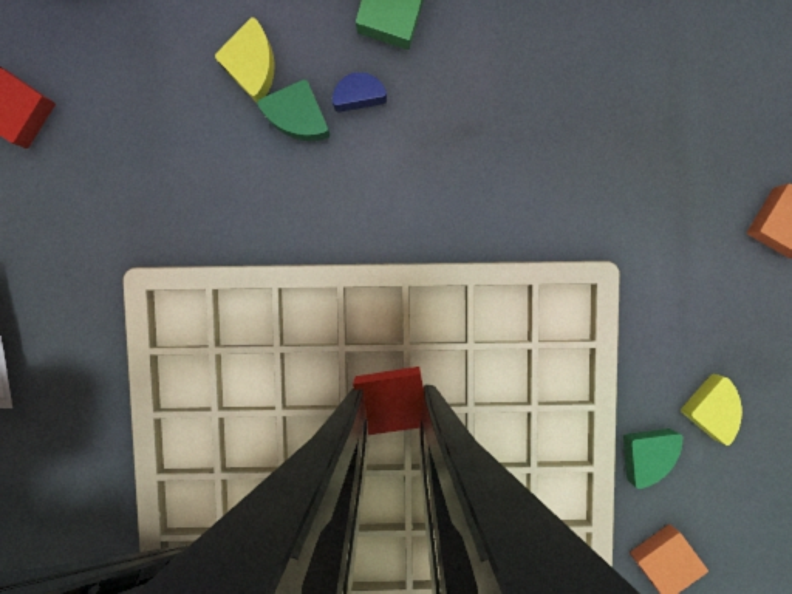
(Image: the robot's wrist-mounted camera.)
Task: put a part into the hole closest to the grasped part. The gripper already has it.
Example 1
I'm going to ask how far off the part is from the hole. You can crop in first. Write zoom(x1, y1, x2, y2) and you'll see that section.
zoom(310, 320, 470, 480)
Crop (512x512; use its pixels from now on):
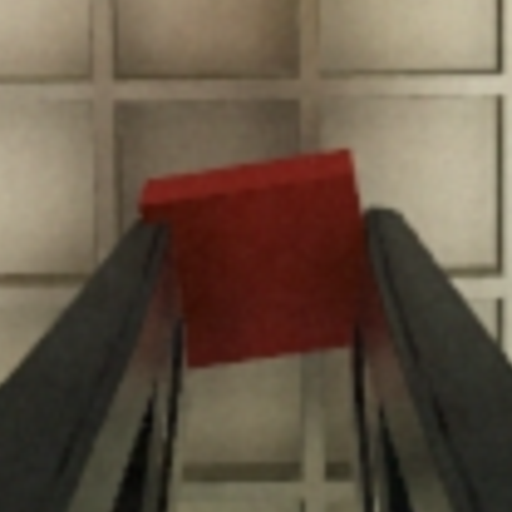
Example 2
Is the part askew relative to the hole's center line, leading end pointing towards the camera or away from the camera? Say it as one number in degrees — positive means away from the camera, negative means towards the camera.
-17
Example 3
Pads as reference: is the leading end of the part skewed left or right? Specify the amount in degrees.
Hard to tell from this view: somewhere between 23° left and 6° right. A closer look or another angle would help.
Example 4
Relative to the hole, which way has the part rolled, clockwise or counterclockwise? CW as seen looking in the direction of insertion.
counterclockwise
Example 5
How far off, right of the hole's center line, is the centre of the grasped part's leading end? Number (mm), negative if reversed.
8.4
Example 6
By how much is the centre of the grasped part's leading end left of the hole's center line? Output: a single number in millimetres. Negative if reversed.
-8.4
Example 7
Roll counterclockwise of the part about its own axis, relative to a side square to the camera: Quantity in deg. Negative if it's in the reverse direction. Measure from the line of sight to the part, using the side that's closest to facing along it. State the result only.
11
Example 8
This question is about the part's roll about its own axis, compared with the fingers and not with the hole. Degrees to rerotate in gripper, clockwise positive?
+11°
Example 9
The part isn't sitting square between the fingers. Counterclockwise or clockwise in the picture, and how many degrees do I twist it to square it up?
Clockwise, 11°
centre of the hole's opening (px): (207, 192)
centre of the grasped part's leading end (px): (265, 247)
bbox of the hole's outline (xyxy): [114, 99, 300, 283]
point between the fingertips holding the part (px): (264, 253)
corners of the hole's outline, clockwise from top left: (114, 101), (298, 99), (300, 281), (118, 283)
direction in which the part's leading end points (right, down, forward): [0.00, -0.33, 0.94]
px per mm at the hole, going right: 6.9
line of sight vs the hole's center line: 22°
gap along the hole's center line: 16.3 mm
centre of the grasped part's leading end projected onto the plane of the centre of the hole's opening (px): (266, 195)
